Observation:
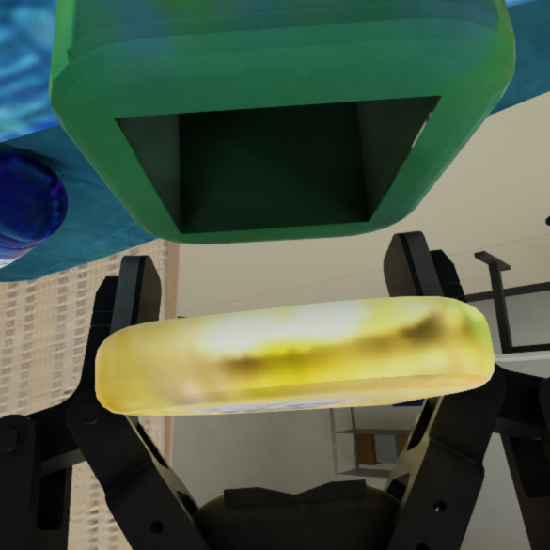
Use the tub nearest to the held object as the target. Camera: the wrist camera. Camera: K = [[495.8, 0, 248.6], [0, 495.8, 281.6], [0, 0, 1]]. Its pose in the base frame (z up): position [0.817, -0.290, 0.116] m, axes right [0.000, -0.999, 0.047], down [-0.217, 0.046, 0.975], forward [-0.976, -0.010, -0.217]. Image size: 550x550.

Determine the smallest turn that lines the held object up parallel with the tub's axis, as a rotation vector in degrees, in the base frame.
[0, -4, 0]

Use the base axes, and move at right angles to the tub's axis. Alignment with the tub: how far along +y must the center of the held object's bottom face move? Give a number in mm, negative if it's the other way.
1.0

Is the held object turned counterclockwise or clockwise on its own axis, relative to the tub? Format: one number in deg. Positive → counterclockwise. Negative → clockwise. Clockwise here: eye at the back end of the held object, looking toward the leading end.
0

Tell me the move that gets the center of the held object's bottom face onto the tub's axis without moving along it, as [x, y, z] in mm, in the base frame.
[27.4, 1.0, 0.0]

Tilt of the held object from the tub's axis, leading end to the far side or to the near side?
Far side

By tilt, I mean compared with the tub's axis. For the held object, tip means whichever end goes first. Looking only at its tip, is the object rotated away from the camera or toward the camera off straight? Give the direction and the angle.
Away from the camera, 4°

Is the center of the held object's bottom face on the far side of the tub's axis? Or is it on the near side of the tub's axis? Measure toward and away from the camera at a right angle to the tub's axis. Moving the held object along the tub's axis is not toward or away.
Far side

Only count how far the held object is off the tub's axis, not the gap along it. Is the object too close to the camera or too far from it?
Too far

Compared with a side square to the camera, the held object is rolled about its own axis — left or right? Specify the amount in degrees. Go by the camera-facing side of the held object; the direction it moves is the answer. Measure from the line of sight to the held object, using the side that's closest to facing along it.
2° right

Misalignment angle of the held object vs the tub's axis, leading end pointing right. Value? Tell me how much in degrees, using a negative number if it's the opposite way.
0

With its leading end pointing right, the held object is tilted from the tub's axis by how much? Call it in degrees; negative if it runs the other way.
0
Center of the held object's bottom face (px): [281, 341]
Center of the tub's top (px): [277, 189]
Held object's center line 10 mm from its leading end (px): [284, 383]
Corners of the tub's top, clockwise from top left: [28, 87], [542, 53], [393, 236], [157, 250]
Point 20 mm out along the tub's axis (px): [283, 286]
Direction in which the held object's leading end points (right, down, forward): [-0.05, -0.96, 0.28]
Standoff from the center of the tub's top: 27.9 mm
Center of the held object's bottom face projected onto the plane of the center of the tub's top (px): [275, 231]
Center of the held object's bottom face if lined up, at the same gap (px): [285, 327]
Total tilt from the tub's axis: 4°
